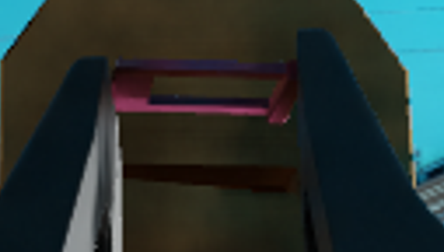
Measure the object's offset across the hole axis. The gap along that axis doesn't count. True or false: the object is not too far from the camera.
False
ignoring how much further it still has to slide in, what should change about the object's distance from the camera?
make it closer
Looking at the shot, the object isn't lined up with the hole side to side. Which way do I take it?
Right
